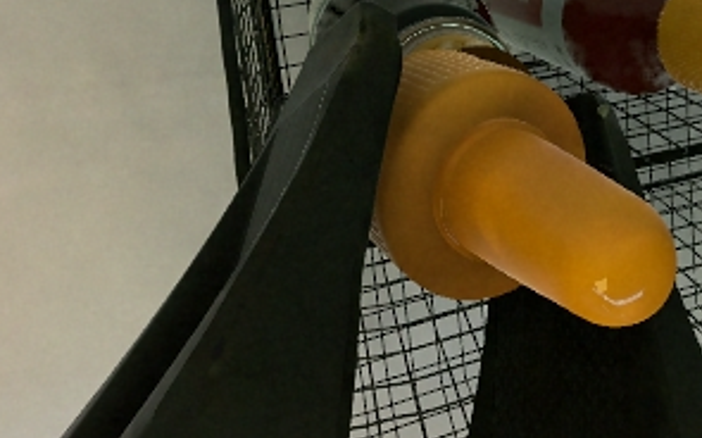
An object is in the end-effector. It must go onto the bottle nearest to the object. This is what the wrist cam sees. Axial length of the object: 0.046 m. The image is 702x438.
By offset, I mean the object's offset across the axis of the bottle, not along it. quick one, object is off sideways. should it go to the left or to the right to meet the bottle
to the right

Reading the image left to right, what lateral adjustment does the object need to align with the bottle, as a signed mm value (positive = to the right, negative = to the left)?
+9.9 mm

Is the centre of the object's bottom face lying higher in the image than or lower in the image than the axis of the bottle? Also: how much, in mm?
Lower, 2.0 mm

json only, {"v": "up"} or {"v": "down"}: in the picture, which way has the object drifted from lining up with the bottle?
{"v": "down"}

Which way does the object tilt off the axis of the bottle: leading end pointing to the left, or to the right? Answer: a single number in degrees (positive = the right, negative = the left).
-8.9

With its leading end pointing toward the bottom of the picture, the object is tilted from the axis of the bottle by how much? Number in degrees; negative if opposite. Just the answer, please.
4.2

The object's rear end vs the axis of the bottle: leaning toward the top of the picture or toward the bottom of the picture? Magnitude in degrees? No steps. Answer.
Up, 4.2°
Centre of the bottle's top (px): [475, 115]
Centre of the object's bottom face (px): [434, 150]
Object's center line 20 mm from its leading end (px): [494, 191]
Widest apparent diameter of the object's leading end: 209 px
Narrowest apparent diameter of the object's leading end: 181 px
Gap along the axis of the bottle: 9.5 mm
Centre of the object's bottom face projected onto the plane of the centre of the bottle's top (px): [421, 131]
